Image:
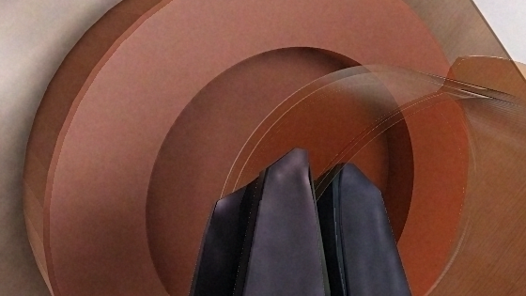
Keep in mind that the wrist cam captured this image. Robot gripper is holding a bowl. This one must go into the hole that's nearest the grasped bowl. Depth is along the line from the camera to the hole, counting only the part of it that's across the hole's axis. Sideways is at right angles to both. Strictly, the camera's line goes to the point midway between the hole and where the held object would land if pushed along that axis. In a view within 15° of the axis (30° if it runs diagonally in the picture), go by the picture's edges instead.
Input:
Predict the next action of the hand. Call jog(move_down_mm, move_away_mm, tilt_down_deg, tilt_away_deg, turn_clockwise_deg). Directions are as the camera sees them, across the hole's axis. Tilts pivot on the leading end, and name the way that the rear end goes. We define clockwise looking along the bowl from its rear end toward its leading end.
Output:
jog(4.3, -6.1, -6, 0, 0)

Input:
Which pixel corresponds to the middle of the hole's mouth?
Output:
(295, 196)

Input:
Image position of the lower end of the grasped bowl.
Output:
(358, 211)

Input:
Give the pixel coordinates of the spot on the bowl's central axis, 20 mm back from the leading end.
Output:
(400, 242)

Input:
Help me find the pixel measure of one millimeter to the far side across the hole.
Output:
3.0

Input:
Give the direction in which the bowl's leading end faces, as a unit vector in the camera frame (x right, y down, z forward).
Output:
[-0.49, -0.23, 0.84]

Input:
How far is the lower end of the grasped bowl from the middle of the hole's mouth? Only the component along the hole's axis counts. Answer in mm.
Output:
21 mm

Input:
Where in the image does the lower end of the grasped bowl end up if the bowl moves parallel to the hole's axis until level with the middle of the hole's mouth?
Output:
(318, 190)

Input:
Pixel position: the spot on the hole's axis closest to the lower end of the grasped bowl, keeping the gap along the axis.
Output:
(334, 217)

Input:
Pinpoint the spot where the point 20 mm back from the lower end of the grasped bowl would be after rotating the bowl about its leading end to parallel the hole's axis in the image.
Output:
(404, 234)
